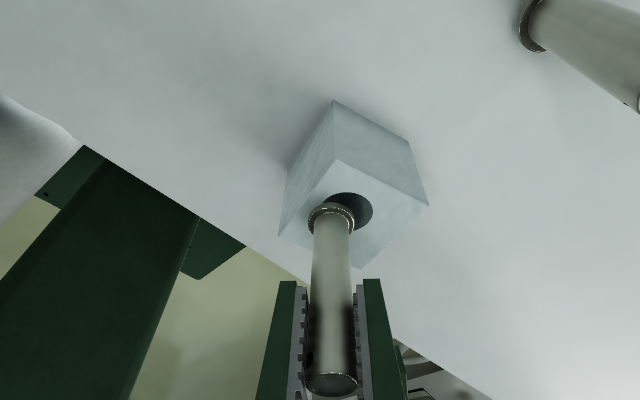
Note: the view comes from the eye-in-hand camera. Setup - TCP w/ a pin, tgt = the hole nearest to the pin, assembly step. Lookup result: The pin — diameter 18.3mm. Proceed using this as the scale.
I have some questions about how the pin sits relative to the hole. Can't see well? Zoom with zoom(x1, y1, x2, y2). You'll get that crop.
zoom(240, 110, 470, 340)
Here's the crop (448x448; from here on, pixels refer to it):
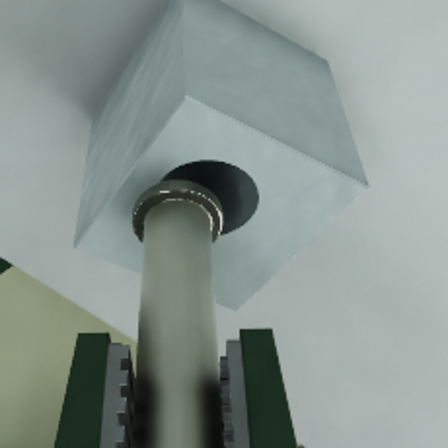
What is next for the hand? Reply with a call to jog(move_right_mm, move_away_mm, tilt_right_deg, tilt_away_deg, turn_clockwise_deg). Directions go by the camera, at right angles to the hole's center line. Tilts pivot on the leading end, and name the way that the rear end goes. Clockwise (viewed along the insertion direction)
jog(5.9, -2.1, 0, 3, 0)
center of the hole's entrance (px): [205, 200]
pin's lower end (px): [177, 213]
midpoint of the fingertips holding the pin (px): [177, 393]
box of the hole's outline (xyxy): [153, 160, 258, 237]
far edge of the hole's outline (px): [206, 237]
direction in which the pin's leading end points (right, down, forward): [0.03, -0.61, 0.79]
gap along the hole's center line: 1.4 mm
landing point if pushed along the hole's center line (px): [177, 208]
